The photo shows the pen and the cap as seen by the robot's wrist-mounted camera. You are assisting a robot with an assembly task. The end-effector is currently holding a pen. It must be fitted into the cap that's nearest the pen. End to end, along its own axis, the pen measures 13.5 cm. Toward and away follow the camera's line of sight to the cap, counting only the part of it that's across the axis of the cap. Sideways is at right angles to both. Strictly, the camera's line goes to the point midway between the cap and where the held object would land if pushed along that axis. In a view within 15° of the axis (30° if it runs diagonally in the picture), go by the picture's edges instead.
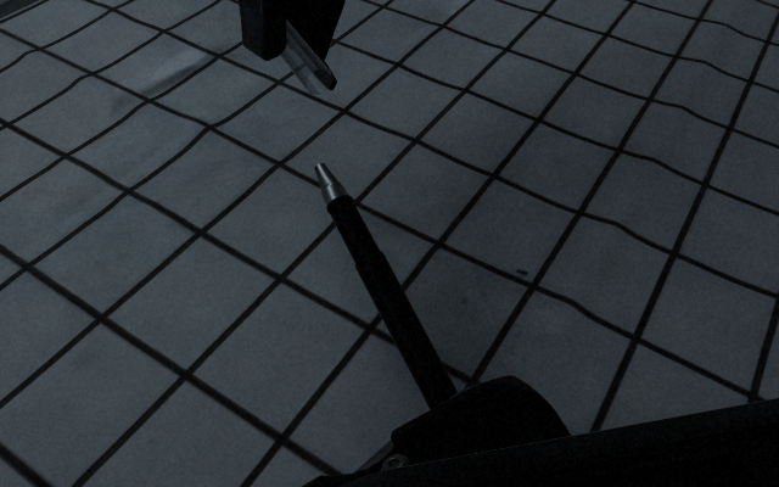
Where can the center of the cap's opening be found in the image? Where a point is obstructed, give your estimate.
(319,81)
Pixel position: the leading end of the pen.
(319,166)
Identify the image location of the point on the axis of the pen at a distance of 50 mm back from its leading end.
(389,297)
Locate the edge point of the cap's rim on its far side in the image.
(325,90)
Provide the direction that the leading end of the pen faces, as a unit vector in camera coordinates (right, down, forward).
[-0.44, -0.80, 0.40]
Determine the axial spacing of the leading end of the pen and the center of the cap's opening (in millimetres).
20.5 mm
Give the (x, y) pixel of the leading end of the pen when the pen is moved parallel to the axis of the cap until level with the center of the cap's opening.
(294,130)
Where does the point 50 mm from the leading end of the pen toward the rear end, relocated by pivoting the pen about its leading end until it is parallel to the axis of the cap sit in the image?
(395,274)
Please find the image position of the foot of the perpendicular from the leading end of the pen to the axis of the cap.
(346,116)
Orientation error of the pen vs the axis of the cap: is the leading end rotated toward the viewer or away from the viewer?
toward
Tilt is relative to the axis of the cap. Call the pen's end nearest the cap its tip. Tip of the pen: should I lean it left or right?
Left.
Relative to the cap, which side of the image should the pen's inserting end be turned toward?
Left
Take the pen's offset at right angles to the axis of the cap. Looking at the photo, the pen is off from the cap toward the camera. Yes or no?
No
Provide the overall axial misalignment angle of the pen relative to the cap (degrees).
13°
